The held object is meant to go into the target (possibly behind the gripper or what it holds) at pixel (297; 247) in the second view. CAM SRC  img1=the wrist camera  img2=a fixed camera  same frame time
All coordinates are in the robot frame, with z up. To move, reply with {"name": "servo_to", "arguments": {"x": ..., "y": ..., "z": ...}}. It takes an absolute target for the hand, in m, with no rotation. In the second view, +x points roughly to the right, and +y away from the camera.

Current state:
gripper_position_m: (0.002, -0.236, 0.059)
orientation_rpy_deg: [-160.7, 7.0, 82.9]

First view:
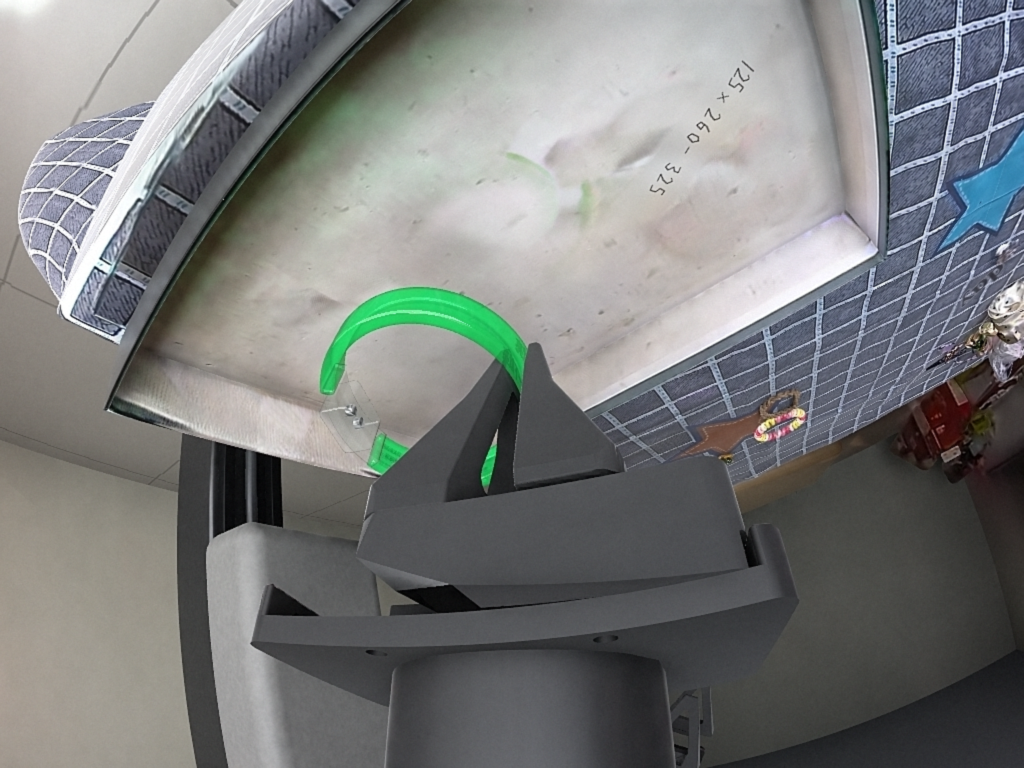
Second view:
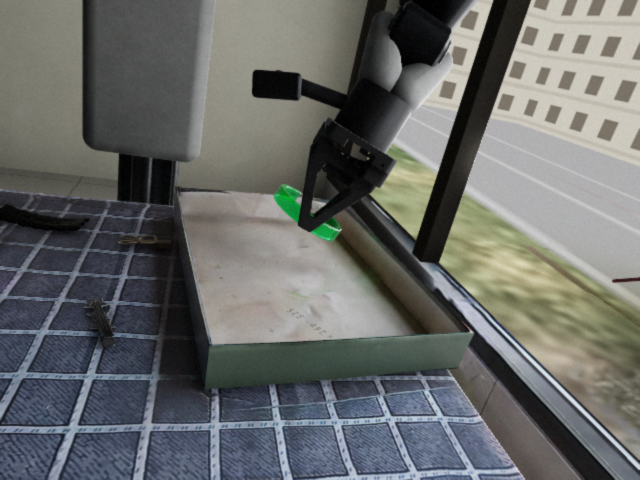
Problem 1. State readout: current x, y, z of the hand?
(0.002, -0.236, 0.059)
